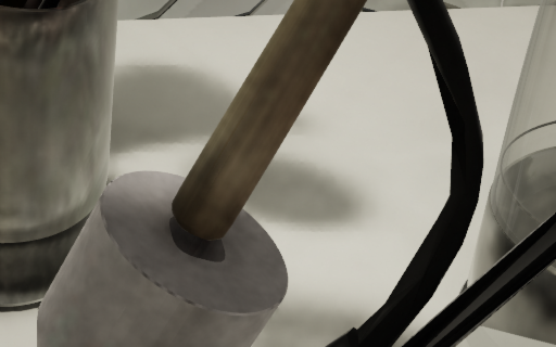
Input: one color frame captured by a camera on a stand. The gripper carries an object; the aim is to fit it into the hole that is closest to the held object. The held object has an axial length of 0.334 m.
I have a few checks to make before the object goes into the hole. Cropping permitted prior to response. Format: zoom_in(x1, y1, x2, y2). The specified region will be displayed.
zoom_in(50, 57, 340, 347)
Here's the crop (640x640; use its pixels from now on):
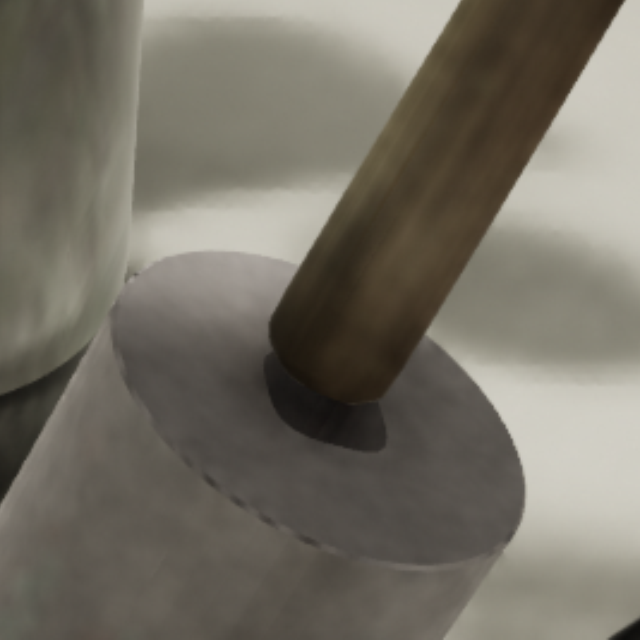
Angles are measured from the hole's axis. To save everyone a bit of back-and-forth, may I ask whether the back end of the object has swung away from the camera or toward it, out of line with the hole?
Away
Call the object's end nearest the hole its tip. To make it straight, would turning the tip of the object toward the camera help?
No
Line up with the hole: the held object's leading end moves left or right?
right
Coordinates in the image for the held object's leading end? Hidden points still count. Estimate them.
(316,374)
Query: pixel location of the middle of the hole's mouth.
(325,400)
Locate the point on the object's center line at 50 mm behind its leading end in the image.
(488,90)
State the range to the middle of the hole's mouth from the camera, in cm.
42.5 cm
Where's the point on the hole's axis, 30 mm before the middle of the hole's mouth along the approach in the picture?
(419,248)
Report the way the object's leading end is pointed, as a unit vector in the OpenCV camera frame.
[-0.51, 0.82, 0.28]
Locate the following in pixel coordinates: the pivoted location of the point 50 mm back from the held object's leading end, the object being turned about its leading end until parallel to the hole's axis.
(478,111)
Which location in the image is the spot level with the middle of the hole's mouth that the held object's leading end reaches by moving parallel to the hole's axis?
(306,391)
